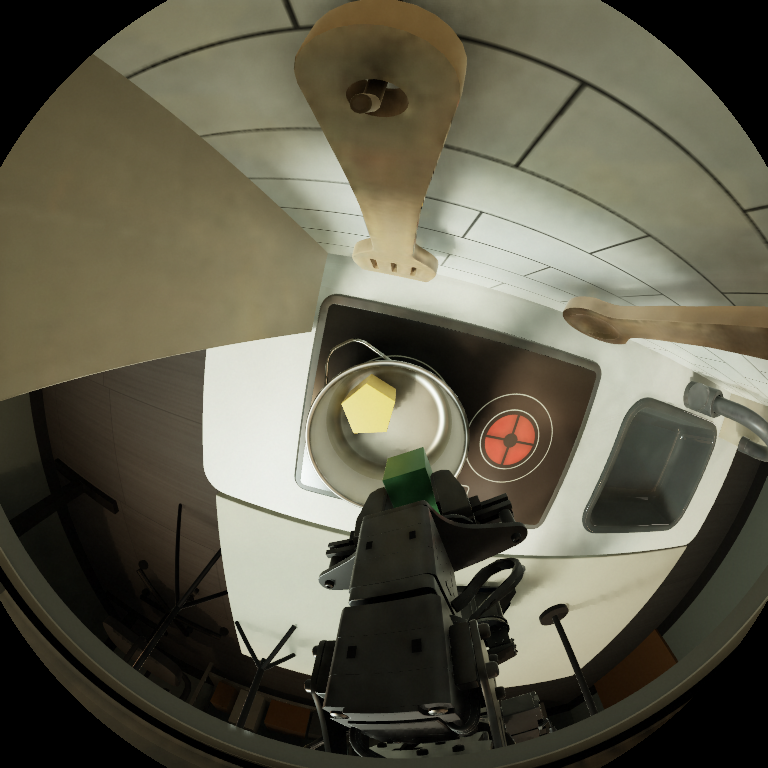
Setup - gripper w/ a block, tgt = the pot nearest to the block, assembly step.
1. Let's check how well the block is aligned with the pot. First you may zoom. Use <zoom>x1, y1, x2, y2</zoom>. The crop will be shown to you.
<zoom>260, 280, 640, 660</zoom>
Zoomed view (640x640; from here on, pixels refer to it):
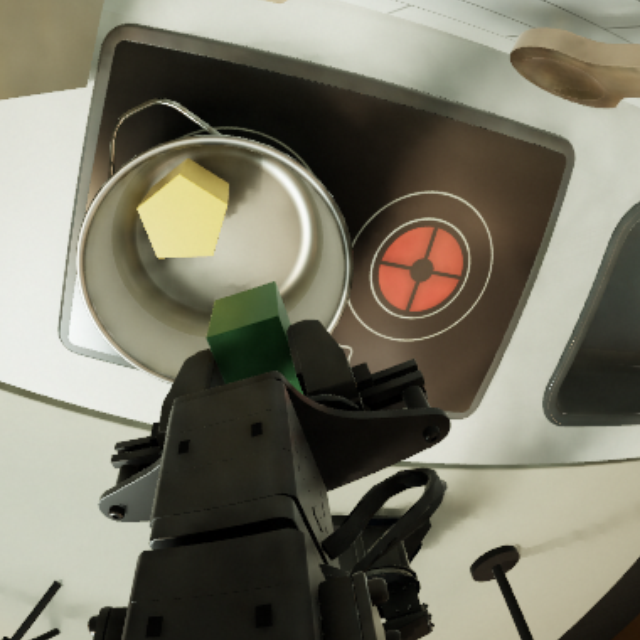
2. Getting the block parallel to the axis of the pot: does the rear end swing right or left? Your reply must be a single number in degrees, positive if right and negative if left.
2
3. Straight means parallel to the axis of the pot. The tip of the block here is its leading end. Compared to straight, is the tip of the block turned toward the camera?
No
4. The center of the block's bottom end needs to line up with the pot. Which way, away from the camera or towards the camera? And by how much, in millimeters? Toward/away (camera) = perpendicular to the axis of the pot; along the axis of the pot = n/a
19.2 mm towards
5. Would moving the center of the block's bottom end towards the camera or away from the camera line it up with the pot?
towards
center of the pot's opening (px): (213, 276)
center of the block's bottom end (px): (260, 331)
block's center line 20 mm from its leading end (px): (260, 353)
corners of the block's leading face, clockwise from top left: (214, 300), (275, 280), (304, 360), (245, 378)
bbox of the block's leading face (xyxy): [214, 280, 304, 378]
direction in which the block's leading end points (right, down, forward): [0.09, -0.13, 0.99]
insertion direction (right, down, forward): [0.05, -0.21, 0.98]
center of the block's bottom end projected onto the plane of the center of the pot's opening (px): (259, 316)
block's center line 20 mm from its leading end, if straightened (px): (262, 356)
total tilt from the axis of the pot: 5°
